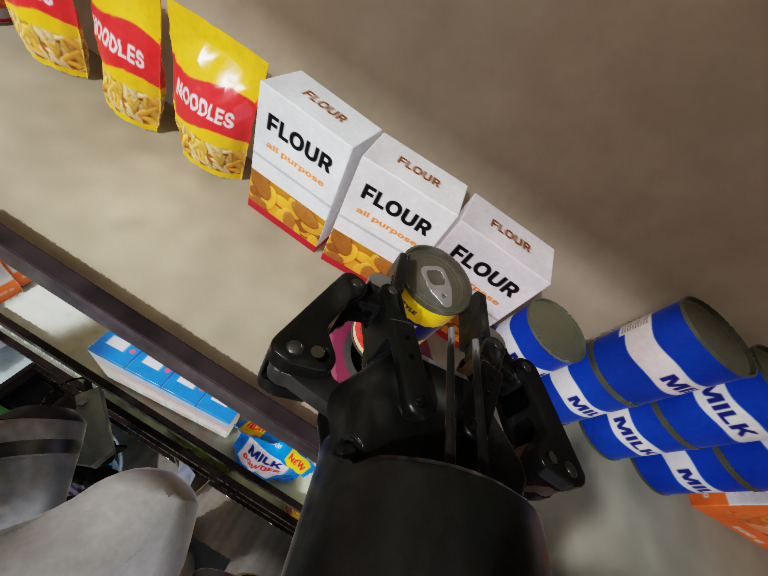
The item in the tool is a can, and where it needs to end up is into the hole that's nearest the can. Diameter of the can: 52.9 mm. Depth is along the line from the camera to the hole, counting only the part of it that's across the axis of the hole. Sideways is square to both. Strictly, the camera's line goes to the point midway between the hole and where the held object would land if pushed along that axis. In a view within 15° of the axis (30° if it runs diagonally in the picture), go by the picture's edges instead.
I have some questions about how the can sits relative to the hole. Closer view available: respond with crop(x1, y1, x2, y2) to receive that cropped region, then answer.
crop(260, 240, 460, 440)
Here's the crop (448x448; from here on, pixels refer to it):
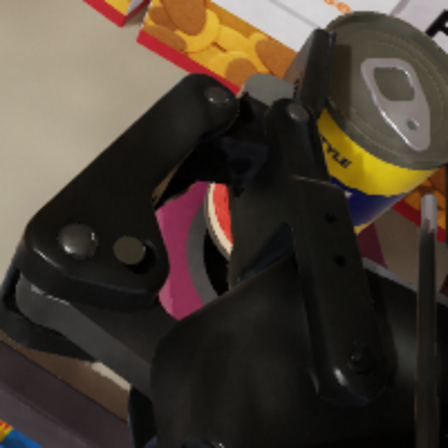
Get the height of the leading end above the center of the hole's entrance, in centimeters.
0.72 cm
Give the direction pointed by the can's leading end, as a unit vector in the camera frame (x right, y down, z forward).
[-0.41, 0.53, 0.74]
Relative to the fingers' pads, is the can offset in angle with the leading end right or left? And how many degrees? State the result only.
left, 0.4°
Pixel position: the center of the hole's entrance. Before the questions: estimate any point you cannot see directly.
(270, 258)
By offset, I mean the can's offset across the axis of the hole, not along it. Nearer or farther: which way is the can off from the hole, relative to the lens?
Farther
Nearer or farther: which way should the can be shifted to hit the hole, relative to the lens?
Nearer
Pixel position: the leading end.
(269, 215)
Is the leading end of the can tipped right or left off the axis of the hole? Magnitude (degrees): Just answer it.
left, 0.9°
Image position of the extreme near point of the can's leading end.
(226, 258)
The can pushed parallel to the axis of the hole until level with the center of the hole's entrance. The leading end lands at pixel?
(262, 223)
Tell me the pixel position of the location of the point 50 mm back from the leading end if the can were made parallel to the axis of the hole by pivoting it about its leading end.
(328, 152)
